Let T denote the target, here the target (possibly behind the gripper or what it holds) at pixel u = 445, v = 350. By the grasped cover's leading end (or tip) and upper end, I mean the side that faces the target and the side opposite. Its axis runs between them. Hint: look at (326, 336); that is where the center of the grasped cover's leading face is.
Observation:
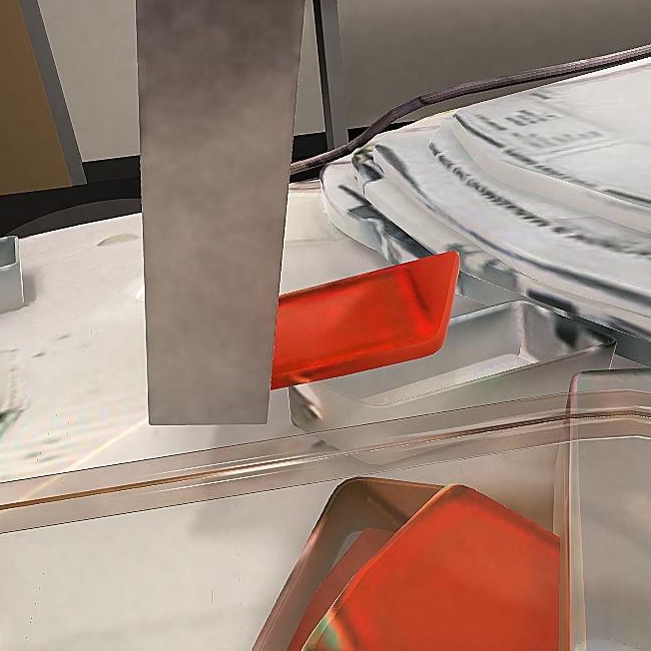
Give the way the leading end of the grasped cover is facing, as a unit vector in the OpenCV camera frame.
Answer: [0.24, 0.85, 0.47]
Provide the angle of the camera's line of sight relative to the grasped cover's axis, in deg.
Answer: 55
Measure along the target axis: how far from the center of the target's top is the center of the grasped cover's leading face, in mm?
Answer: 12.1 mm
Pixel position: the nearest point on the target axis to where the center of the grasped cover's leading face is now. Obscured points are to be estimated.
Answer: (445, 305)
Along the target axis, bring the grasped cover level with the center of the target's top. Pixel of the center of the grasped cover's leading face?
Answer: (331, 381)
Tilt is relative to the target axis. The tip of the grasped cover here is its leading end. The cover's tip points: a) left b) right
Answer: b
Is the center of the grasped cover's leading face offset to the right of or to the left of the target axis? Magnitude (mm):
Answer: 26.0 mm left
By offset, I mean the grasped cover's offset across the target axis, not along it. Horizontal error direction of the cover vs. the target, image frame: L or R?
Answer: L
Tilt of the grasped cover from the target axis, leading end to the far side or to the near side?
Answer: far side
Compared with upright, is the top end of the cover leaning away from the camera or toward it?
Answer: toward
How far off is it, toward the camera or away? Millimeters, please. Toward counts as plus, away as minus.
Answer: +10.1 mm
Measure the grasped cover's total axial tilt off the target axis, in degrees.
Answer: 7
